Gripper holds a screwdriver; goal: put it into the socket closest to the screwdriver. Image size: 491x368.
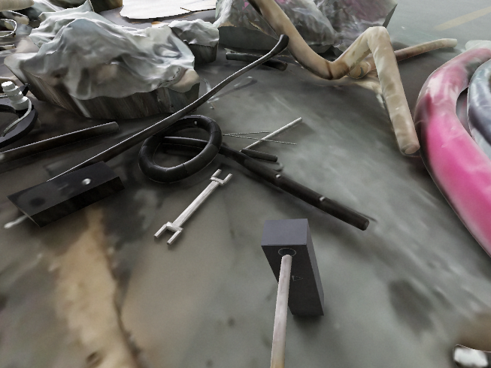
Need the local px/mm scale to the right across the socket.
1.9

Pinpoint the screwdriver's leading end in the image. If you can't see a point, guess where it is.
(287, 256)

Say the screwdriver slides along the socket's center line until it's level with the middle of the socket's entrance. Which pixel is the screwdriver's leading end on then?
(288, 242)

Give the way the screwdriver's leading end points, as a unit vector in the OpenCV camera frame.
[0.10, -0.73, 0.68]

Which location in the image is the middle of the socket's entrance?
(287, 252)

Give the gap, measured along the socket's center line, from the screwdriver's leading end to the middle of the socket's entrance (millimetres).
7.5

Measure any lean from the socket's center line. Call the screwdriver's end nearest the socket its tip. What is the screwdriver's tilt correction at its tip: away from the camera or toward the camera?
The tip needs 2.6° away from the camera.

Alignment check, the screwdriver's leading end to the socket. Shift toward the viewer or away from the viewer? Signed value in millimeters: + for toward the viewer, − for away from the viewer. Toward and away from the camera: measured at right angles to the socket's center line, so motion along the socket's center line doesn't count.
-9.6

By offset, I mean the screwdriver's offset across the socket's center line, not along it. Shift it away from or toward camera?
Away
